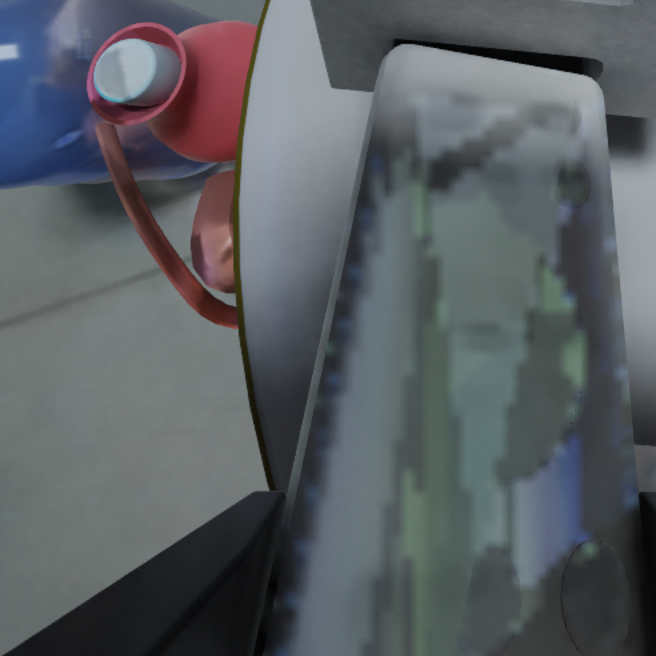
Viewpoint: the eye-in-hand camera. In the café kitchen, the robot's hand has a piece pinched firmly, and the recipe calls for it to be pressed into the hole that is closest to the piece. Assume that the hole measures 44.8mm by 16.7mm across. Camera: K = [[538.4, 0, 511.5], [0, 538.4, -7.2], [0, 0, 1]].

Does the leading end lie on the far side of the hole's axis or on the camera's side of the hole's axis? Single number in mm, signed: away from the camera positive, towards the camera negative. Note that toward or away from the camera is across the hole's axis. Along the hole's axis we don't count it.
-2.3
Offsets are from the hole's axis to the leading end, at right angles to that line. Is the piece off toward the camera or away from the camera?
toward the camera
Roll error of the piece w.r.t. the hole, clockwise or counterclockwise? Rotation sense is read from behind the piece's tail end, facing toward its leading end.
clockwise
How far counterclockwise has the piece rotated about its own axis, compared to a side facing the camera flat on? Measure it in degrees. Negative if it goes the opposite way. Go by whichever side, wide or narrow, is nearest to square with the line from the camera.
-12.3
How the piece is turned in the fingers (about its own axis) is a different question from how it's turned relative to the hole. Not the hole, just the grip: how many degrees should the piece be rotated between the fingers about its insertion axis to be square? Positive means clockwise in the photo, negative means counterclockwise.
-8.4°
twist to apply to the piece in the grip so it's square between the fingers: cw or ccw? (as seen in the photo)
ccw
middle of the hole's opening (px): [491, 69]
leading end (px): [491, 72]
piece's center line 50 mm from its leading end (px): [471, 378]
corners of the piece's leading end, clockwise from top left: [394, 35], [598, 73], [573, 104], [386, 72]
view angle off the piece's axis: 59.0°
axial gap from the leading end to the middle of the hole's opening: 2.0 mm
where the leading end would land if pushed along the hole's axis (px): [492, 64]
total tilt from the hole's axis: 1.0°
